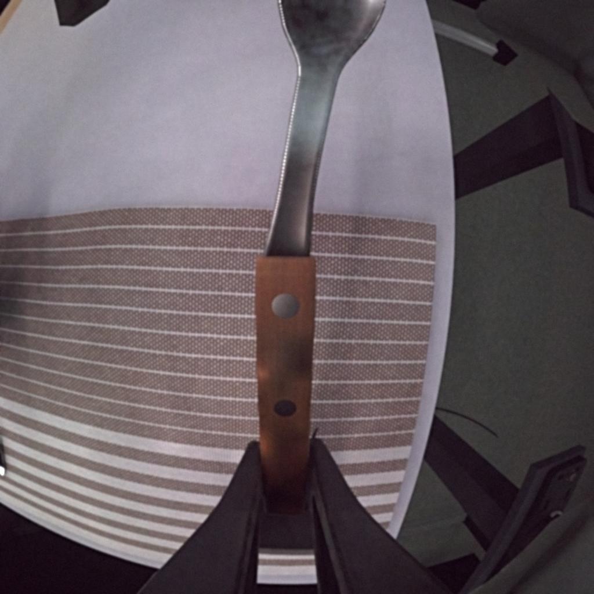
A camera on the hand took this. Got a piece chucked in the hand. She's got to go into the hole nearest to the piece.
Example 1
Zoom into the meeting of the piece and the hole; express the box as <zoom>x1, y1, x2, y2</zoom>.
<zoom>240, 430, 380, 570</zoom>
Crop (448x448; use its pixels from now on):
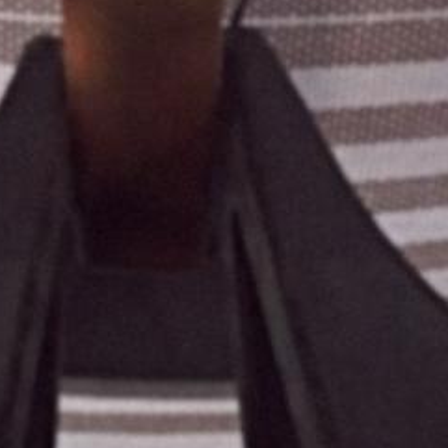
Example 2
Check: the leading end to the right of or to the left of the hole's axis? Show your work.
Leading end at [142, 241], hole at [160, 218]
Gap along the axis ≈ 15.2 mm
Pushed straight in, it lands at [142, 265]
Its miss has a component of 17.4 px left
Scale that way ≈ 7.38 px/mm
Offset = 17.4 / 7.38 = 2.4 mm
Answer: Left
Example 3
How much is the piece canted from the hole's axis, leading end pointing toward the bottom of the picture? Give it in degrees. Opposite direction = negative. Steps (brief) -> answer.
Leading end at [142, 241]
30 mm back along its center line: [146, 103]
If it were straight, that would be at [144, 173]
The difference has a component of 73.4 px toward the top of the picture
At about 9.16 px/mm, that's 73.4 / 9.16 = 8.0 mm
Its tail end leans asin(8.0 / 30) = 15° that way, so its leading end points toward the bottom of the picture
Answer: 15
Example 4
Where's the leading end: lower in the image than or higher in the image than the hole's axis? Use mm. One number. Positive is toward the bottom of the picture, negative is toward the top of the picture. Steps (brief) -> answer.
Leading end at [142, 241], hole at [160, 218]
Gap along the axis ≈ 15.2 mm
Pushed straight in, it lands at [142, 265]
Its miss has a component of 47.4 px toward the bottom of the picture
Scale that way ≈ 6.59 px/mm
Offset = 47.4 / 6.59 = 7.2 mm
Answer: 7.2
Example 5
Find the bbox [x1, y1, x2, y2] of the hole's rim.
[99, 176, 219, 259]
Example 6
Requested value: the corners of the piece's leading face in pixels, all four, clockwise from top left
[87, 205], [199, 208], [200, 277], [82, 273]
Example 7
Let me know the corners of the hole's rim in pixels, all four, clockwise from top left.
[103, 176], [218, 178], [219, 259], [99, 257]
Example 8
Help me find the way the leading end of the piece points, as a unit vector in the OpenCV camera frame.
[-0.04, 0.93, 0.36]
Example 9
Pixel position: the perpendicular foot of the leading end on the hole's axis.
[162, 189]
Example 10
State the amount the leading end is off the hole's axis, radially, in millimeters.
7.6 mm
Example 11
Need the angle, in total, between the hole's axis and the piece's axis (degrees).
15°
